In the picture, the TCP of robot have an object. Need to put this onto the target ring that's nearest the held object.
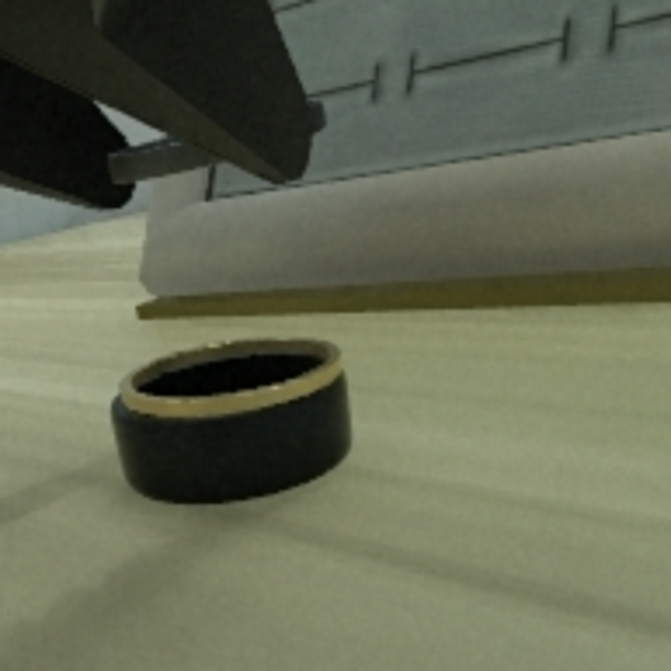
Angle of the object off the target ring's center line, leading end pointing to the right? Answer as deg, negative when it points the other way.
+4.4
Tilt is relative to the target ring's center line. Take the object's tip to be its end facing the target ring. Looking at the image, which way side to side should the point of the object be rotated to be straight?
Left
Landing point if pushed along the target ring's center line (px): (249, 342)
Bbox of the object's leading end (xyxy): [113, 125, 327, 184]
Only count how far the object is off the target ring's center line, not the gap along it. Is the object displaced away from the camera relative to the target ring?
Yes
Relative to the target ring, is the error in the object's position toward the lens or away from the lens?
Away from the lens
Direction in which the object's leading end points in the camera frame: [0.24, 0.88, 0.41]
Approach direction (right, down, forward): [0.16, 0.92, 0.35]
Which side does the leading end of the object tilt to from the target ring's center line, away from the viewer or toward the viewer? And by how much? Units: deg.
3.7° away
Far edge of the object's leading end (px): (216, 147)
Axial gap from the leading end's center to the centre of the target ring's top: 18.5 mm
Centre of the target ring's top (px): (229, 363)
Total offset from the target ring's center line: 7.7 mm
